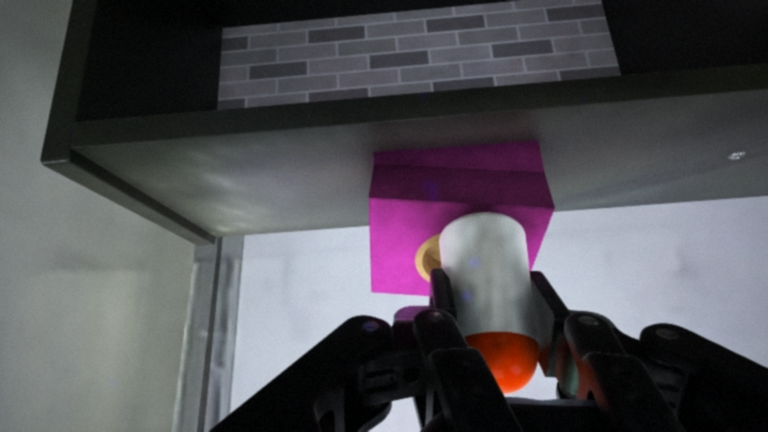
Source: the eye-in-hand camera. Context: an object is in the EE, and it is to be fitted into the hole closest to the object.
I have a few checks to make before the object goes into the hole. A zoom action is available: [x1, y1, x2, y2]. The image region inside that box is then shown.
[320, 70, 660, 410]
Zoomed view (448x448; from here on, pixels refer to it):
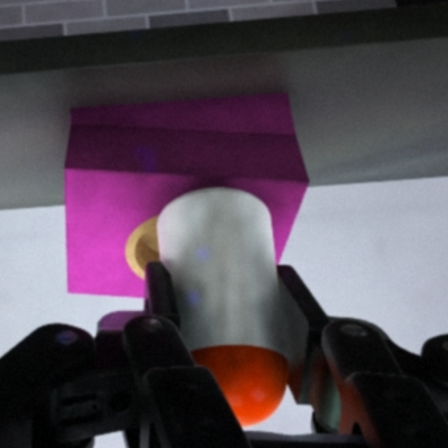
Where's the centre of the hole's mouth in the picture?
(187, 253)
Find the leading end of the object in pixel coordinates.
(211, 216)
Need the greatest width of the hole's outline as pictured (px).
108 px
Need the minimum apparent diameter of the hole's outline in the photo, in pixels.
69 px
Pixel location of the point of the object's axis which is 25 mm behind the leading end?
(220, 290)
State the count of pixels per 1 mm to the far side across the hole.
1.9
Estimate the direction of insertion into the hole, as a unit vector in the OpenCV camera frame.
[0.08, -0.69, 0.72]
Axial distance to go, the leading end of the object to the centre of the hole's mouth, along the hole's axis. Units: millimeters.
6.6 mm
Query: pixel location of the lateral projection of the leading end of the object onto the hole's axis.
(188, 268)
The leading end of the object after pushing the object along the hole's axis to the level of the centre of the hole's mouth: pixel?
(210, 201)
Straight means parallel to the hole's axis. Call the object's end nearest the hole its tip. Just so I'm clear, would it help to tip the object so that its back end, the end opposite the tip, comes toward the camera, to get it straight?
Yes
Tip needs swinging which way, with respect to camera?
Away from the camera.
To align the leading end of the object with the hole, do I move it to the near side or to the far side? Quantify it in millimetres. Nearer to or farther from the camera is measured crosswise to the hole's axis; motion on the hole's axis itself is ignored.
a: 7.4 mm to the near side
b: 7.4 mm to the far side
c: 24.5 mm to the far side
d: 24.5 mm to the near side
c
